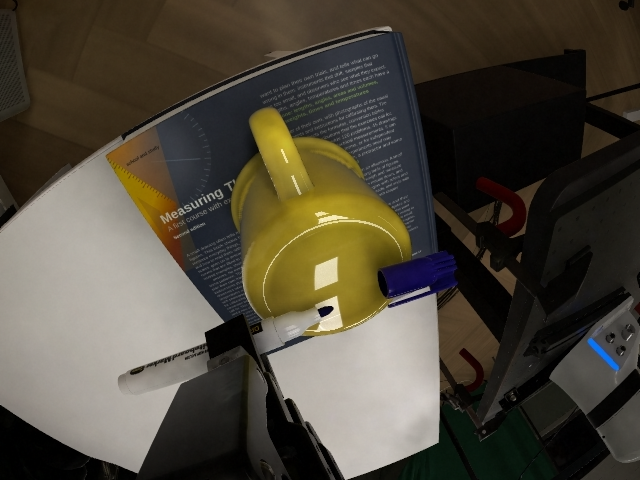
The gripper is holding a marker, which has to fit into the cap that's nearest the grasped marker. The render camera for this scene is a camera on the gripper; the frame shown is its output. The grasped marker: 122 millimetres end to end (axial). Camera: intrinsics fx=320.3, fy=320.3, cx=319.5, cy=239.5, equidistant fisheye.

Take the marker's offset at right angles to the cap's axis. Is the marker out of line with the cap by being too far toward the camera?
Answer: No
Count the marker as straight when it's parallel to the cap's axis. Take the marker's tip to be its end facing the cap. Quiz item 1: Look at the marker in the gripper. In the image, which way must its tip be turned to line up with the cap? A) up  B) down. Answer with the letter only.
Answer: B
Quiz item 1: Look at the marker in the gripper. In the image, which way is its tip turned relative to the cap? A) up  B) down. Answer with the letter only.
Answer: A
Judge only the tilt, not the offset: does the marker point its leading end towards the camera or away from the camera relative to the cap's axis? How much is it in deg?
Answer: 3.0 degrees towards
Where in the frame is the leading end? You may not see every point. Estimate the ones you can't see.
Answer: [333, 307]
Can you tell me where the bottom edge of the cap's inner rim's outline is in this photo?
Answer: [386, 297]
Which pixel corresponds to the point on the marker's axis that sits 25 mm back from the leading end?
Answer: [285, 327]
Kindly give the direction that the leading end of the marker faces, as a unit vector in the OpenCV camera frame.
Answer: [0.92, -0.38, 0.10]
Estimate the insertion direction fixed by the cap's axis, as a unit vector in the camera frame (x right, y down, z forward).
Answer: [0.97, -0.22, 0.12]
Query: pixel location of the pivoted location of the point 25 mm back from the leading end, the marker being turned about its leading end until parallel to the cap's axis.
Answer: [282, 320]
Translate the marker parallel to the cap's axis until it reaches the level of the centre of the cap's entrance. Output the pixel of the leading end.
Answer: [383, 294]
